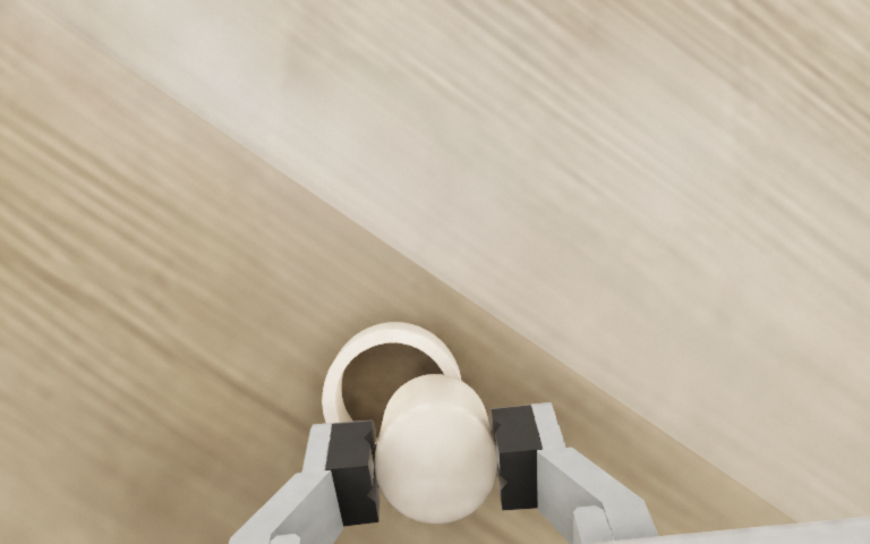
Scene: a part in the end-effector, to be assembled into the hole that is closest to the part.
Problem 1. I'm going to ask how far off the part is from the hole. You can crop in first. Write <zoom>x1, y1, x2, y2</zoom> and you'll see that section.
<zoom>280, 164, 660, 544</zoom>
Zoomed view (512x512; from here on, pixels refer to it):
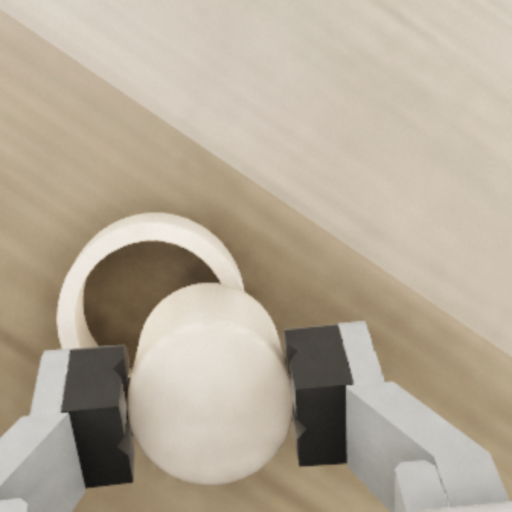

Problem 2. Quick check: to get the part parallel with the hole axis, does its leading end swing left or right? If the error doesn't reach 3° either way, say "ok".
ok
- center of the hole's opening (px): [152, 318]
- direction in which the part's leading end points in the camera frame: [-0.01, -0.08, 1.00]

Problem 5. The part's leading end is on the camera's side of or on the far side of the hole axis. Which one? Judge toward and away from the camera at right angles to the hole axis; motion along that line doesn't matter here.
far side
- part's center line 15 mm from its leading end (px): [209, 377]
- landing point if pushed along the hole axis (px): [209, 346]
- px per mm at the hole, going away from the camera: 4.7
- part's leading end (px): [209, 351]
